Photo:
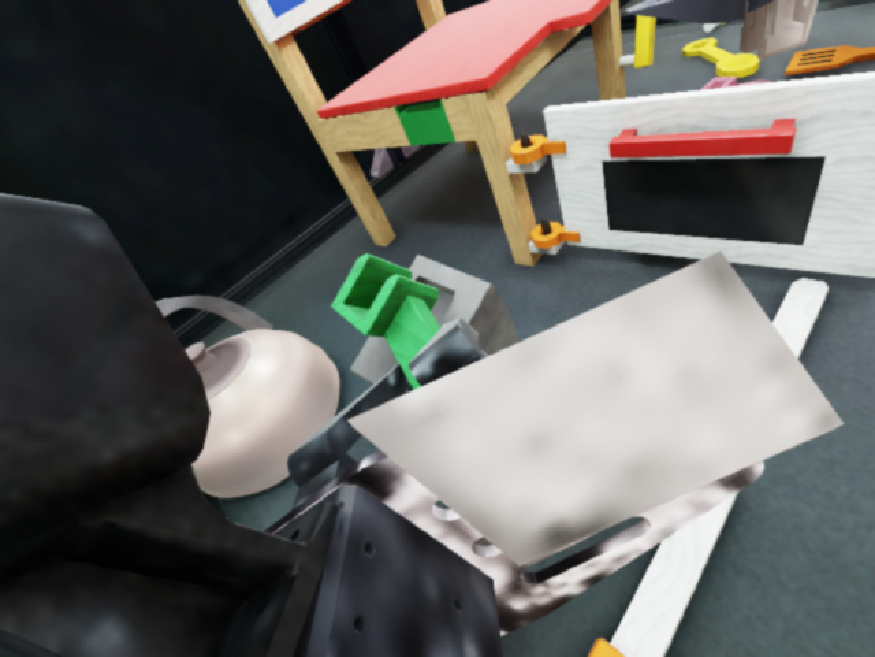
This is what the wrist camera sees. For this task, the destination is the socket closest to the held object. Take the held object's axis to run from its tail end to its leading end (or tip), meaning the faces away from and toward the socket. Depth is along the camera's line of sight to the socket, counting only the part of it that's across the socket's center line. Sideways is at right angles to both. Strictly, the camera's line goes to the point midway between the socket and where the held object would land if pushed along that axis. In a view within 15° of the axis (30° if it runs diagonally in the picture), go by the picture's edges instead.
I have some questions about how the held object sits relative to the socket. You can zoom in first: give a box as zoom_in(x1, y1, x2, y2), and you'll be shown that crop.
zoom_in(280, 190, 470, 380)
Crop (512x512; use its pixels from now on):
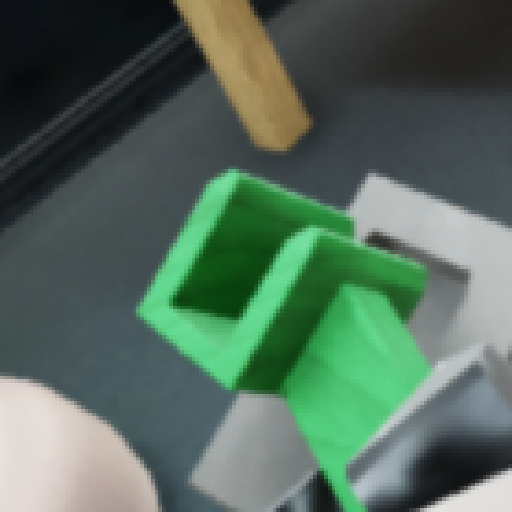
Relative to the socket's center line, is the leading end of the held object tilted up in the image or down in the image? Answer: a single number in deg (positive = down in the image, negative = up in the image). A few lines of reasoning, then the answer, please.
Leading end at [351, 308]
30 mm back along its center line: [260, 285]
If it were straight, that would be at [273, 239]
The difference has a component of 42.4 px down in the image
At about 6.07 px/mm, that's 42.4 / 6.07 = 7.0 mm
Its tail end leans asin(7.0 / 30) = 13° that way, so its leading end points up in the image
Answer: -13
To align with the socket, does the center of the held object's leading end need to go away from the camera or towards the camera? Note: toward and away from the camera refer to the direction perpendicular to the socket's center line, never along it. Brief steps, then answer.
Leading end at [351, 308], socket at [379, 322]
Gap along the axis ≈ 15.3 mm
Pushed straight in, it lands at [384, 336]
Its miss has a component of 13.8 px towards the camera
Scale that way ≈ 4.22 px/mm
Offset = 13.8 / 4.22 = 3.3 mm
Answer: away
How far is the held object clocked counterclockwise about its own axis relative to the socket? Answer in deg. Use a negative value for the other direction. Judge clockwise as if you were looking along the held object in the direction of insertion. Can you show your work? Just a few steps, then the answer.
Across its leading end, its midline runs from [314, 371] to [390, 243]
Matched to the socket, that would run from [323, 376] to [380, 238]
So it's rolled about 10° clockwise
Answer: -10
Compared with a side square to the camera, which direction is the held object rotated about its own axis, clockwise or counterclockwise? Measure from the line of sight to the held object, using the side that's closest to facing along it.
clockwise
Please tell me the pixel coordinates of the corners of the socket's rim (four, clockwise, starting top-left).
[367, 226], [478, 274], [392, 425], [284, 367]
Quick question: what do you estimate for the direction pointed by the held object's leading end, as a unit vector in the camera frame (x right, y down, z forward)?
[0.45, 0.08, 0.89]
